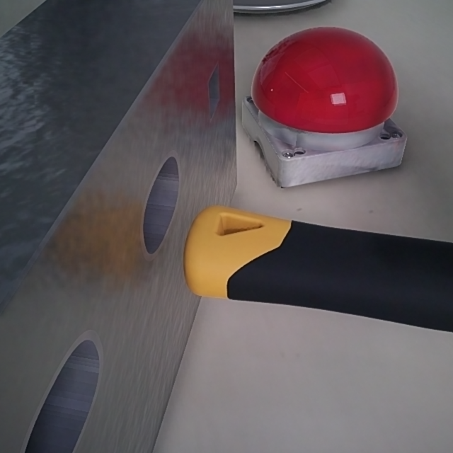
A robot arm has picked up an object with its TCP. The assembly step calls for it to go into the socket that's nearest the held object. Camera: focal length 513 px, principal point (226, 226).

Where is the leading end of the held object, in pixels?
(189, 246)
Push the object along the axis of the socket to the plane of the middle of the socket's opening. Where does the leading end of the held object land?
(170, 244)
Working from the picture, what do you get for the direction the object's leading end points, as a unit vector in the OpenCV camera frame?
[-0.98, -0.13, 0.16]
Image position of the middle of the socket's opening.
(162, 203)
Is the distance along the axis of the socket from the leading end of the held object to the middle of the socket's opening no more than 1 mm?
no
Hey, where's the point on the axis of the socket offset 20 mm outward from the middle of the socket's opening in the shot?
(221, 210)
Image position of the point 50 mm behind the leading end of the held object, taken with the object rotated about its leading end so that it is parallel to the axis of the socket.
(329, 265)
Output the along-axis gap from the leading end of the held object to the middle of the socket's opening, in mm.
6.8 mm
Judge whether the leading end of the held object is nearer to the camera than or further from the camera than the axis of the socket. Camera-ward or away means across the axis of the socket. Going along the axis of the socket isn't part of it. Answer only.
further
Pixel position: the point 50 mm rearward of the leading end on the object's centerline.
(329, 266)
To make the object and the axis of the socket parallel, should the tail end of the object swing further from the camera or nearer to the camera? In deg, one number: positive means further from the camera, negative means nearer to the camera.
-1
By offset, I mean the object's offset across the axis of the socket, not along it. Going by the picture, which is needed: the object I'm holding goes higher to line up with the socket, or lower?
higher
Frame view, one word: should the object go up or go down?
up
